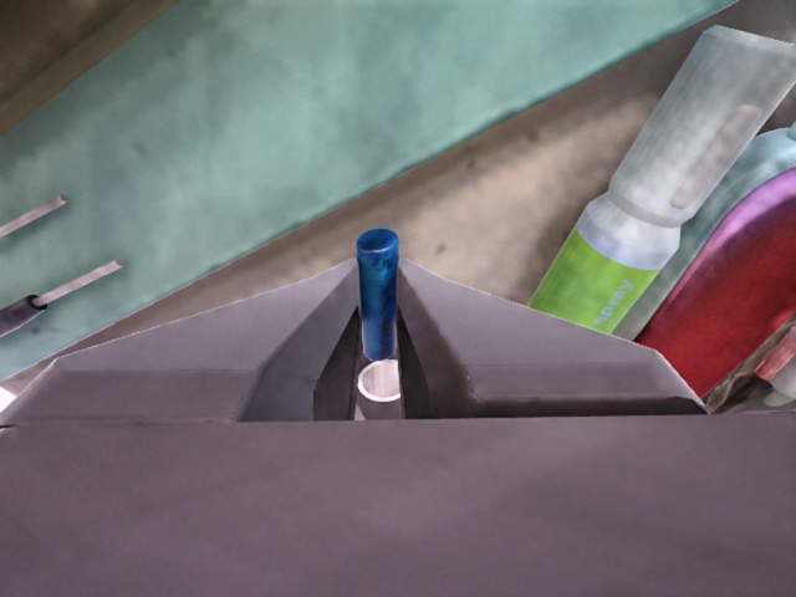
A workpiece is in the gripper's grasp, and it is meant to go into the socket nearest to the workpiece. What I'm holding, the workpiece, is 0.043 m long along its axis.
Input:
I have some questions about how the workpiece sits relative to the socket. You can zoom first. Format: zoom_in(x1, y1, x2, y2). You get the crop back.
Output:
zoom_in(280, 230, 530, 480)
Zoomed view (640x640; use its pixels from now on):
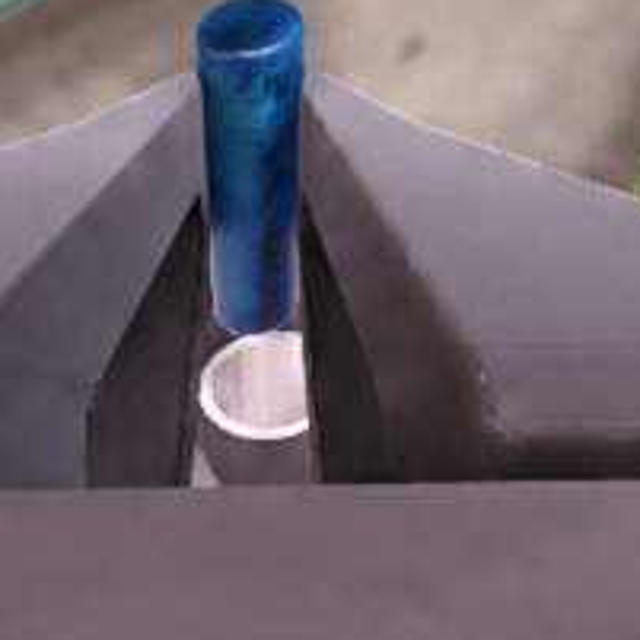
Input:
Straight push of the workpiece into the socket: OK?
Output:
No. Tilt the workpiece's rear end 9.5° away from the camera, pivoting on its leading end. Then guide it straight in.
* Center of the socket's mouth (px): (271,381)
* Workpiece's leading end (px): (256,306)
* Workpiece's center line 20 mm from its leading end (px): (252,193)
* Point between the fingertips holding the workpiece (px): (253,126)
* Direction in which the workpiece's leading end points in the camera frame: [-0.01, 0.71, 0.70]
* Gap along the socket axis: 14.1 mm
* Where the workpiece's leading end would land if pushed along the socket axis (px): (258,385)
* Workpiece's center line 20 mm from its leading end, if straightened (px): (252,174)
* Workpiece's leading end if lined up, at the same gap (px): (270,303)
